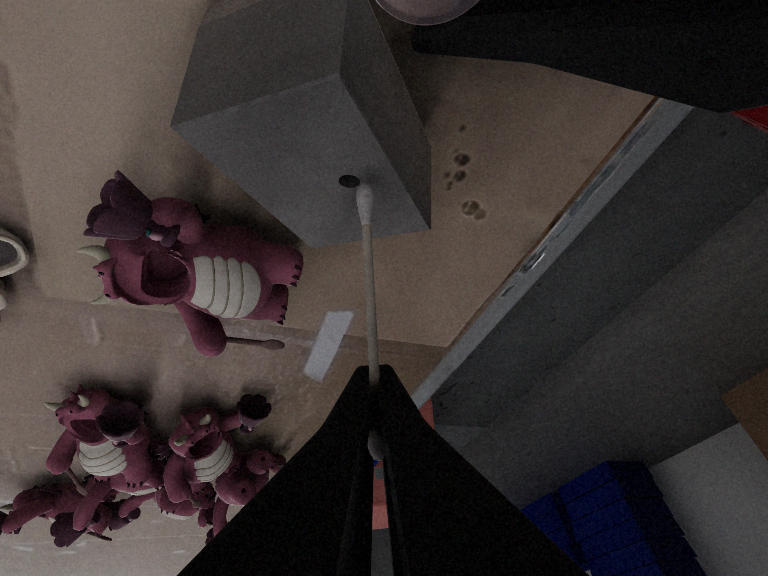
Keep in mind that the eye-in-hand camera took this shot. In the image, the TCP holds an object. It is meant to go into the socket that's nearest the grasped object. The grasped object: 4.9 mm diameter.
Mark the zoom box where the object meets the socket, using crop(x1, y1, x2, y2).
crop(280, 120, 430, 270)
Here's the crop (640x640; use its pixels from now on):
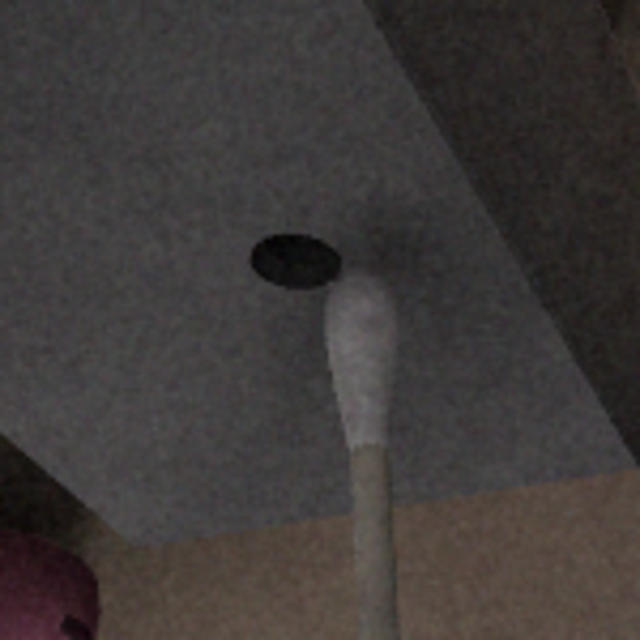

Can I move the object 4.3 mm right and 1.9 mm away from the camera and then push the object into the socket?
Not yet. That move goes the wrong way. Swing the object's back end 6° left, pivoting on its leading end. Shift the object 4.3 mm left and 1.9 mm away from the camera. Then slide it straight in.

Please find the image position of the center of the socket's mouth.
(295, 262)

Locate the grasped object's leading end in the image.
(360, 265)

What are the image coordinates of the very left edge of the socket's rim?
(248, 257)

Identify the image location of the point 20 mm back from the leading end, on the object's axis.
(374, 537)

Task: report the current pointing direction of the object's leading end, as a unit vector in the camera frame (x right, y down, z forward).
[-0.06, -0.93, 0.35]

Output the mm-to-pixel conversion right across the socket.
15.0

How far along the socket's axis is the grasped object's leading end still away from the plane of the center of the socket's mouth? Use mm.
1.2 mm

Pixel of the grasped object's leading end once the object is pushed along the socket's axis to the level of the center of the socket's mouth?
(361, 251)
